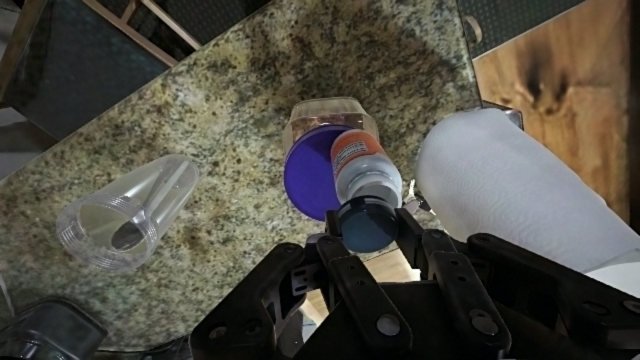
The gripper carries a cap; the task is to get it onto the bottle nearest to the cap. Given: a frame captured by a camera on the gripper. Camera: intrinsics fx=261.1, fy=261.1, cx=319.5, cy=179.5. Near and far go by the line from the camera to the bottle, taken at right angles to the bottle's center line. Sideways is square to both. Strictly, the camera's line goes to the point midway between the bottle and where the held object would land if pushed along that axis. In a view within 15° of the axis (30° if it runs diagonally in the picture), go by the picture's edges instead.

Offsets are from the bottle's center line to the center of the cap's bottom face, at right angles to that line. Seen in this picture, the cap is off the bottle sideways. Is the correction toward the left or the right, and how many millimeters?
Toward the right, 10.0 mm
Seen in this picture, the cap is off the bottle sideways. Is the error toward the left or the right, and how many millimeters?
Toward the left, 10.0 mm
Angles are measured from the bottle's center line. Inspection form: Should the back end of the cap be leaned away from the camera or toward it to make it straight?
The back end should be leaned 8.3° toward the camera.
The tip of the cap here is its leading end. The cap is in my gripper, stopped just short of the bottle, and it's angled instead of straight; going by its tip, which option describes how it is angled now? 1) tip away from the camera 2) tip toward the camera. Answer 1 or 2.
2
